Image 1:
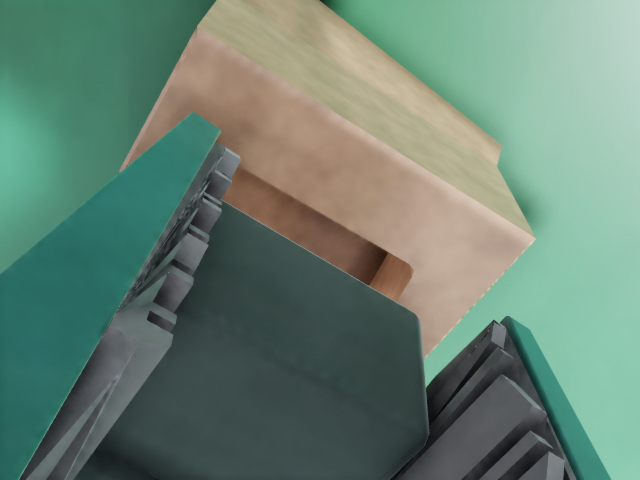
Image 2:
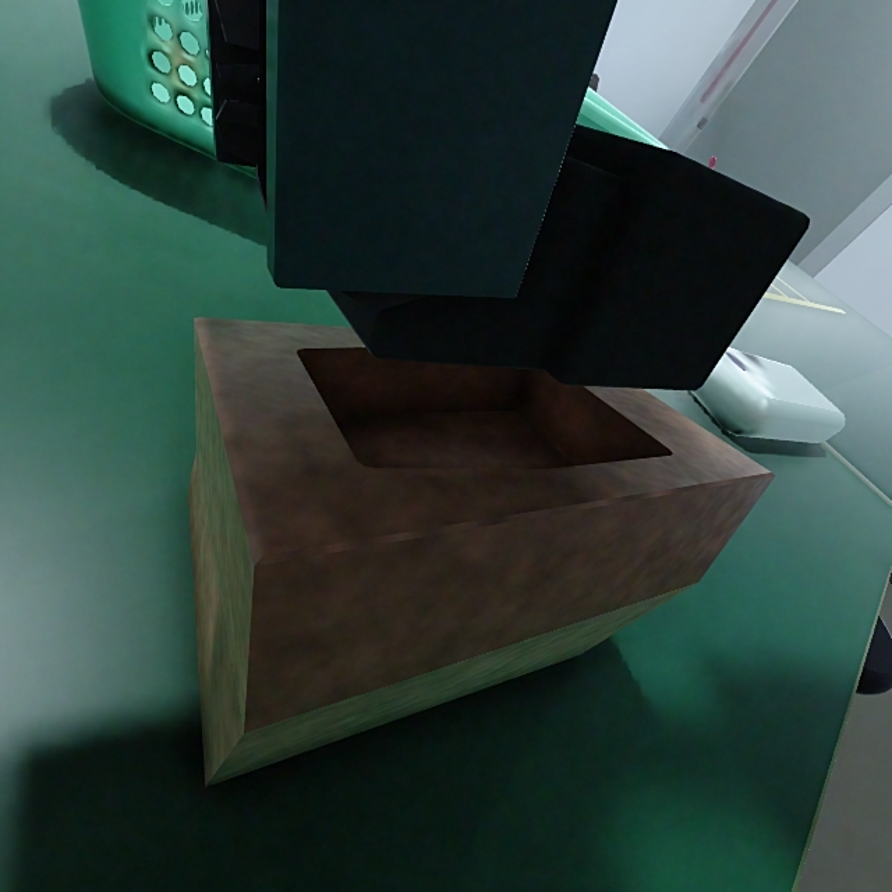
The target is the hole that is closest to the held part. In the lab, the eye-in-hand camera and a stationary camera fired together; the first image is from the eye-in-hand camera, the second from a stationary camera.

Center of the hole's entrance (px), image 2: (481, 396)

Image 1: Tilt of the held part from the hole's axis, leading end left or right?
Right
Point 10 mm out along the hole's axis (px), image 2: (496, 349)
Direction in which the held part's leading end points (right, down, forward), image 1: [0.08, -0.49, 0.87]
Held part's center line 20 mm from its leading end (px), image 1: (193, 477)
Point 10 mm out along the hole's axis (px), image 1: (228, 375)
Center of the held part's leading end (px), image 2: (498, 320)

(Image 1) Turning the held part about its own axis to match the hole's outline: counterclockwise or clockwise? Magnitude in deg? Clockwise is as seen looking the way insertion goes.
0°
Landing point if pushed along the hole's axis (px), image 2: (473, 401)
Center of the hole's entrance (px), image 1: (234, 340)
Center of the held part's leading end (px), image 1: (222, 383)

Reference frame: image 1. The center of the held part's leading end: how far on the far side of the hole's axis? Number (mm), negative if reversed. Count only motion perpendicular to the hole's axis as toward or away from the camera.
-4
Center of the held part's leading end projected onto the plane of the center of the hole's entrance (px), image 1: (234, 324)
